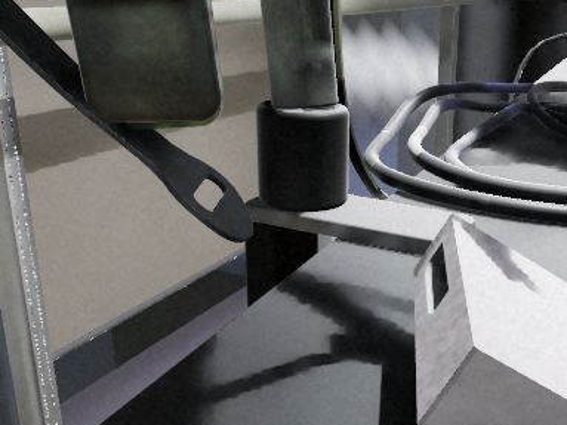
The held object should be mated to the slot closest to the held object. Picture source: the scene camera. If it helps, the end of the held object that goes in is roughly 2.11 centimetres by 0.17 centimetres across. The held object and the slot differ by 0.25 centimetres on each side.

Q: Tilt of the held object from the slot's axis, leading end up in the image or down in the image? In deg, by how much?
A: down, 14°
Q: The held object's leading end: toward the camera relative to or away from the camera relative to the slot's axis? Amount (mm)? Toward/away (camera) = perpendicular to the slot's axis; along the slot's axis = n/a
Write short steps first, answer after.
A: Leading end at [251, 236], slot at [435, 278]
Gap along the axis ≈ 33.1 mm
Pushed straight in, it lands at [401, 320]
Its miss has a component of 8.9 px away from the camera
Scale that way ≈ 1.13 px/mm
Offset = 8.9 / 1.13 = 7.9 mm
Answer: away, 7.9 mm
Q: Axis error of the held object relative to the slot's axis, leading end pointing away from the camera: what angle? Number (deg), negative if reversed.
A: 7
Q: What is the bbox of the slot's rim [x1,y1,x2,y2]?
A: [425, 244, 448, 313]
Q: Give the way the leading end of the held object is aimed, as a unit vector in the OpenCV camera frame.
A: [0.65, 0.66, 0.37]
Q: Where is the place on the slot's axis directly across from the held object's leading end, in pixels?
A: [280, 187]
